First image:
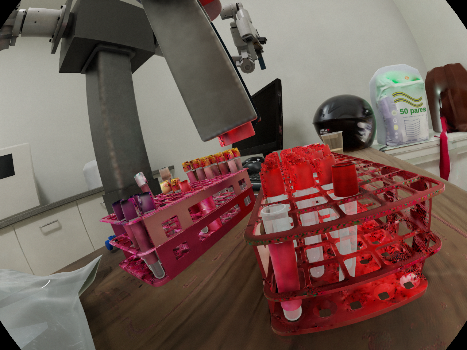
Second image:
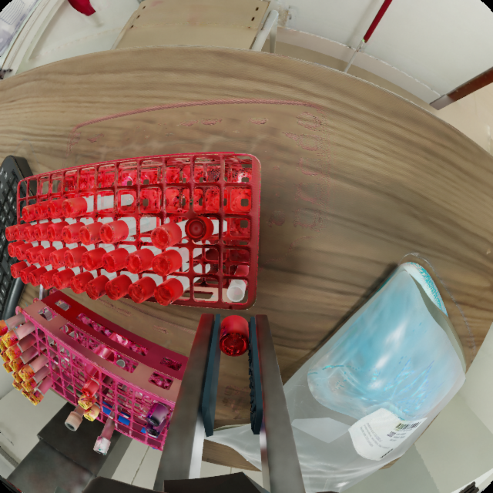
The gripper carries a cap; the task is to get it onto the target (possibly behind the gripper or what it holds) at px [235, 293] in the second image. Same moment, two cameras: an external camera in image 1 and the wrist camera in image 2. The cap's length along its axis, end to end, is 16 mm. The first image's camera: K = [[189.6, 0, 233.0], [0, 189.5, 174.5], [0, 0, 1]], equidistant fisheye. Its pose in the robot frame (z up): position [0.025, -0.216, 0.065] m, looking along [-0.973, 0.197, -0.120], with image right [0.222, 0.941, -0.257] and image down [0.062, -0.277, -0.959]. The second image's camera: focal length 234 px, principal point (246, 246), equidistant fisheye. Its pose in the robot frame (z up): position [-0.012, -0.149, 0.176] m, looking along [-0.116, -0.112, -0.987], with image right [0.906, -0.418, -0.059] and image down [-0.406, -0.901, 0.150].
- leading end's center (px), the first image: (238, 140)
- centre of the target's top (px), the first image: (273, 208)
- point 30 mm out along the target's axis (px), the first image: (256, 138)
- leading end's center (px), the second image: (234, 326)
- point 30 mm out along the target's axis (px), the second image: (229, 313)
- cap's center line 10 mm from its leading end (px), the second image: (234, 338)
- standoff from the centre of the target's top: 31 mm
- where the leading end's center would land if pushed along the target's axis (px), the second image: (239, 304)
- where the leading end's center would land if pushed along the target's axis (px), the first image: (257, 213)

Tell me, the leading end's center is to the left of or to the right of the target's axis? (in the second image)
right

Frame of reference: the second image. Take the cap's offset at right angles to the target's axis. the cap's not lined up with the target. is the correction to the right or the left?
to the left

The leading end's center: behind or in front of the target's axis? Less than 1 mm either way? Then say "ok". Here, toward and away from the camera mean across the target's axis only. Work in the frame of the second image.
behind

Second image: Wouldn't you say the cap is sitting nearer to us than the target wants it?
No

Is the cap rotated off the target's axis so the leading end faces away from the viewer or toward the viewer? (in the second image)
toward

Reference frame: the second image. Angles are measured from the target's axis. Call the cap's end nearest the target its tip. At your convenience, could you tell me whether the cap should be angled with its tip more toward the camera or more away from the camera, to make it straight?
Away

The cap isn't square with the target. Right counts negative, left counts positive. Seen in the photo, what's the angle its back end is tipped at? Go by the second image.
-6°

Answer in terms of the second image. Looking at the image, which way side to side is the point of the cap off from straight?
Left

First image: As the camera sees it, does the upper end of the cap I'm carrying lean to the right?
No
